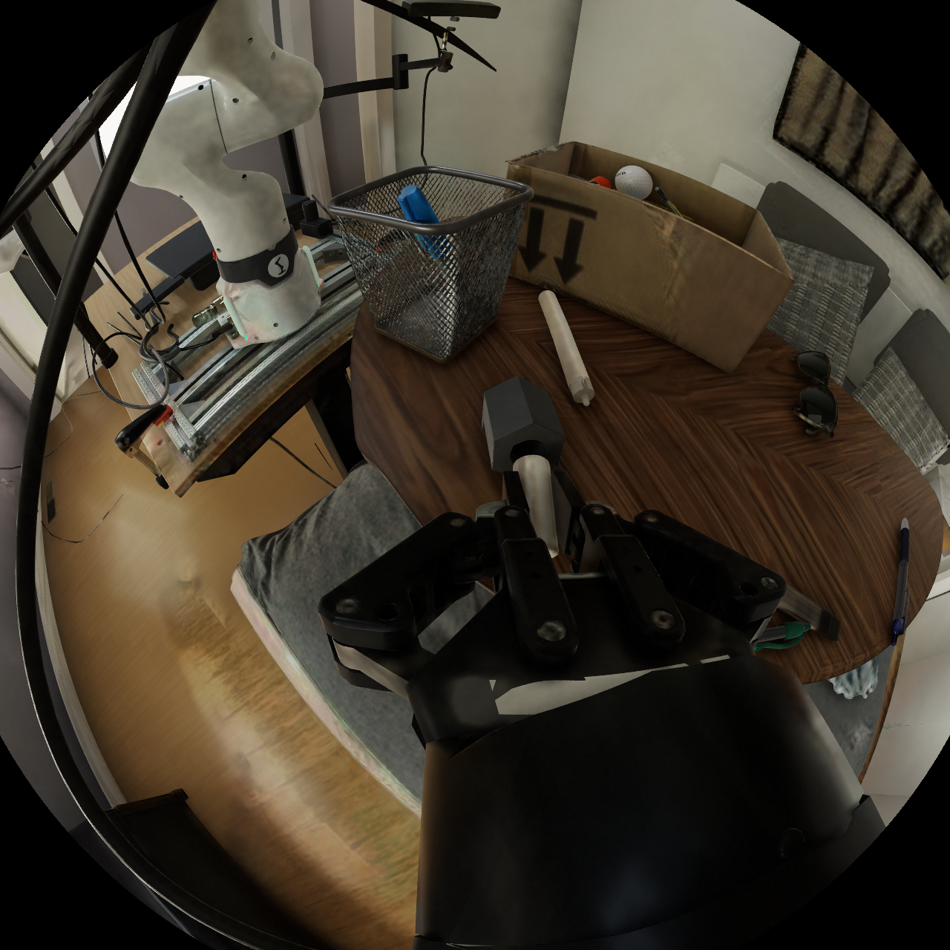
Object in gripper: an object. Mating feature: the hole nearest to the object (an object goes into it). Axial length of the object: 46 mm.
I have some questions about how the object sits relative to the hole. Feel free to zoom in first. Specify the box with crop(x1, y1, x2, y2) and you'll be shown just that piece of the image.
crop(430, 420, 580, 570)
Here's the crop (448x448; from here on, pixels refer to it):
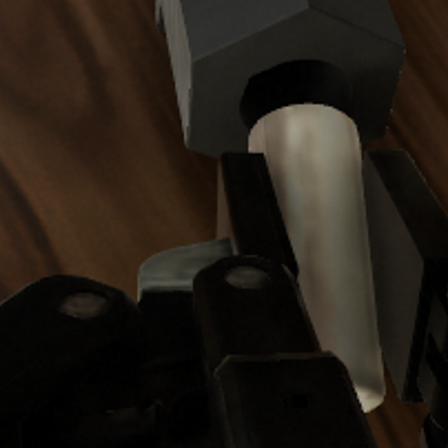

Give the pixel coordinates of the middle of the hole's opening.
(294, 100)

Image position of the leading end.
(300, 129)

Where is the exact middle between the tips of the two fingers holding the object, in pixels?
(309, 214)

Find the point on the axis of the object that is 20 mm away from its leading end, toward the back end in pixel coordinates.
(311, 242)

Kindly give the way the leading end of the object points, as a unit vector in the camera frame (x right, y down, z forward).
[-0.01, -0.87, 0.50]

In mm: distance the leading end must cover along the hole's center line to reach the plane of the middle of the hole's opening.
6.3 mm

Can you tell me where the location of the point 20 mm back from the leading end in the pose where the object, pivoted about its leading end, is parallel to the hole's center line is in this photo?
(326, 227)

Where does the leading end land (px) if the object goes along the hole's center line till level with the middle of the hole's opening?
(293, 101)

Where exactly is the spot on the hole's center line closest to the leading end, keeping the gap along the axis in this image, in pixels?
(302, 128)

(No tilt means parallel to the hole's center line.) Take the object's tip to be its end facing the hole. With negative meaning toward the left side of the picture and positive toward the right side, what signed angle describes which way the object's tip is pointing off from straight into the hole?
+8°

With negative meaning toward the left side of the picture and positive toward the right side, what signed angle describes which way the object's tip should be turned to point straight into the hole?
-8°

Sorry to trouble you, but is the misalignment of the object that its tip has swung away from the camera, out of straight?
No

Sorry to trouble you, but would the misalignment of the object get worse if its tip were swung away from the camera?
No
